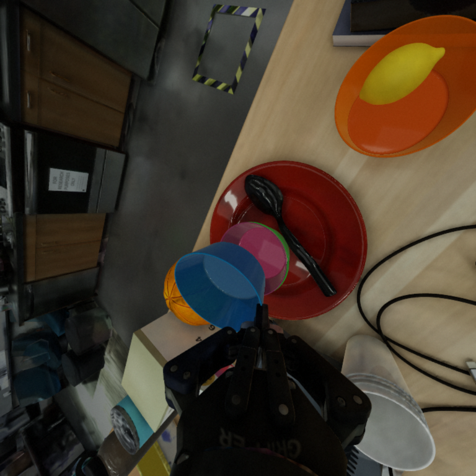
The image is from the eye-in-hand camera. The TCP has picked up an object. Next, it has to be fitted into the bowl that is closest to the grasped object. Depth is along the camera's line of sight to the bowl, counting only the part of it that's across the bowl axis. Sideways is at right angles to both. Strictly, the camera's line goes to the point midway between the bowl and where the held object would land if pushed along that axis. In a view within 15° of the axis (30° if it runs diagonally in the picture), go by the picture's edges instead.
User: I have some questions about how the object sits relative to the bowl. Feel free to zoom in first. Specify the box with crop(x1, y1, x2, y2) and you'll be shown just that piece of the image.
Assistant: crop(180, 190, 310, 320)
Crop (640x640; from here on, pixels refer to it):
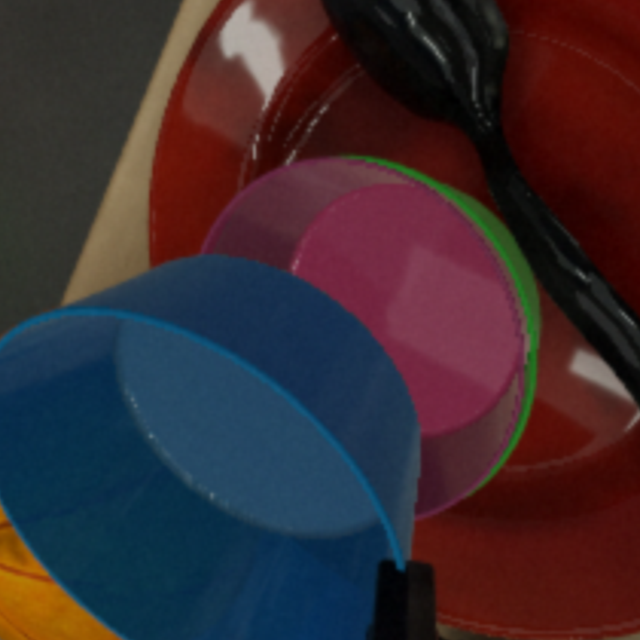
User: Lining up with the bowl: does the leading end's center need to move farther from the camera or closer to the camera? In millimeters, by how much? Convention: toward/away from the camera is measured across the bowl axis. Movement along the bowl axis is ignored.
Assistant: Closer, 6 mm
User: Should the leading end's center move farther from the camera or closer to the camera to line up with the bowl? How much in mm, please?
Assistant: Closer, 6 mm
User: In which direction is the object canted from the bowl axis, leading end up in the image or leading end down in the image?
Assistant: Up
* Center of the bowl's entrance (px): (339, 344)
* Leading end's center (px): (260, 400)
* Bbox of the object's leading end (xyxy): [119, 253, 421, 530]
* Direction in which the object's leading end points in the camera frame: [0.43, -0.46, 0.78]
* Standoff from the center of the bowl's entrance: 42 mm
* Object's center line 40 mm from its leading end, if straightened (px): (173, 450)
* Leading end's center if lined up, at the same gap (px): (270, 382)
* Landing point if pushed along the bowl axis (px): (329, 361)
